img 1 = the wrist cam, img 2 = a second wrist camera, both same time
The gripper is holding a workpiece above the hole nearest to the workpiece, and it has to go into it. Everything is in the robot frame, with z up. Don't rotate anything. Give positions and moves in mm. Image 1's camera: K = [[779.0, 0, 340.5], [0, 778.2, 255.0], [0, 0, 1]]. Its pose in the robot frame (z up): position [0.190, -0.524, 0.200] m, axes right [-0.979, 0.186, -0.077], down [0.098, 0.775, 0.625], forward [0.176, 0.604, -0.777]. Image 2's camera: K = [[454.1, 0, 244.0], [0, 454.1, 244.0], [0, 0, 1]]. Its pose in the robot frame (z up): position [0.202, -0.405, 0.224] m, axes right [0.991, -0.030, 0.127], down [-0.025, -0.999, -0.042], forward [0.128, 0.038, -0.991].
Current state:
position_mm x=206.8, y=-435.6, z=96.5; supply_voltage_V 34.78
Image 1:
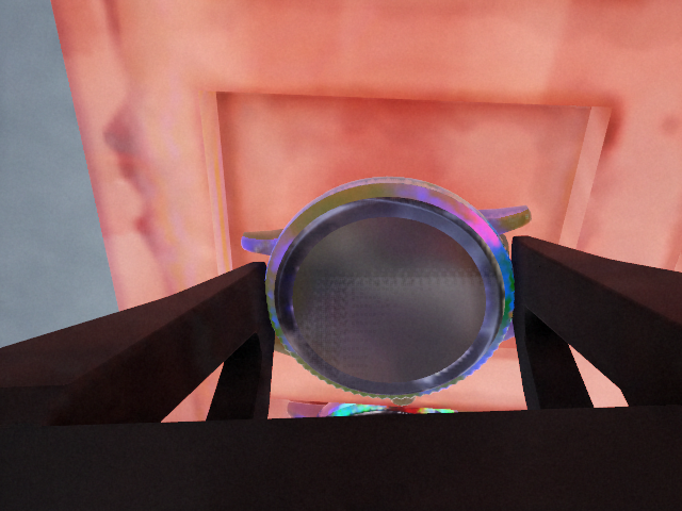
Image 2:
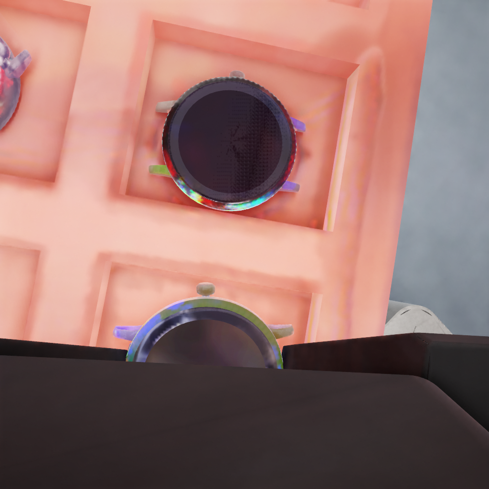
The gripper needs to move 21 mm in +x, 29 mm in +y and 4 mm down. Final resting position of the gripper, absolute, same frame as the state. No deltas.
x=227.8, y=-406.6, z=92.5
